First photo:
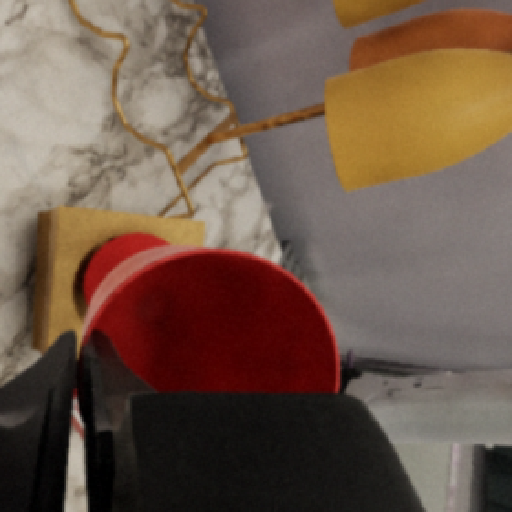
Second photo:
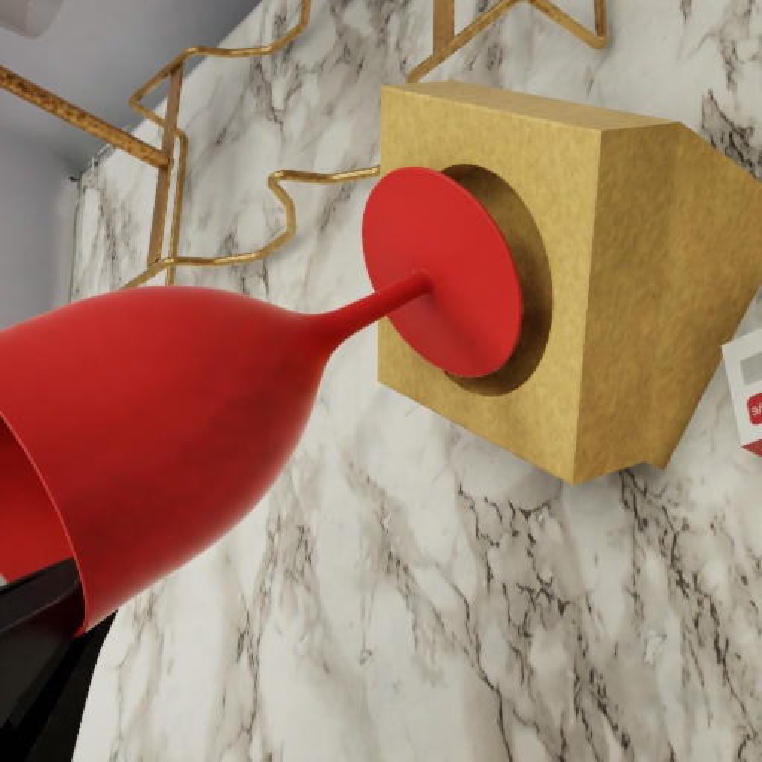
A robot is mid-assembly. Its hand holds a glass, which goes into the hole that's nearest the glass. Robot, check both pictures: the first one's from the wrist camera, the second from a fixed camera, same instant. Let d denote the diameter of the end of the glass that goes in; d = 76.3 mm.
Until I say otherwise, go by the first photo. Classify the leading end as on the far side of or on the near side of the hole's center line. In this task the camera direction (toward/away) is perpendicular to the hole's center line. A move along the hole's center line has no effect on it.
Far side
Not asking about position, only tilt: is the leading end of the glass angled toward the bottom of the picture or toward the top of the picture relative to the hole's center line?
Up
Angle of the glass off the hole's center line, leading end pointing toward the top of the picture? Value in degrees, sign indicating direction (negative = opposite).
9
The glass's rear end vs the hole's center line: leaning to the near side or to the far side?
Near side
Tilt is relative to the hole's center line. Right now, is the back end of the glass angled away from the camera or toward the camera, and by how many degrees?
Toward the camera, 10 degrees
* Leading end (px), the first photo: (136, 286)
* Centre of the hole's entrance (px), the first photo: (126, 290)
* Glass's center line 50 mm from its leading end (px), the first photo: (148, 301)
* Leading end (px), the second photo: (440, 273)
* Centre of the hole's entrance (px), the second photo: (472, 282)
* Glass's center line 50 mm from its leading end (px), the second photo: (329, 329)
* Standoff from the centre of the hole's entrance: 11 mm
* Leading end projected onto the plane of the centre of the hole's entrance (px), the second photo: (465, 268)
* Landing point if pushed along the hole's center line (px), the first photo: (131, 284)
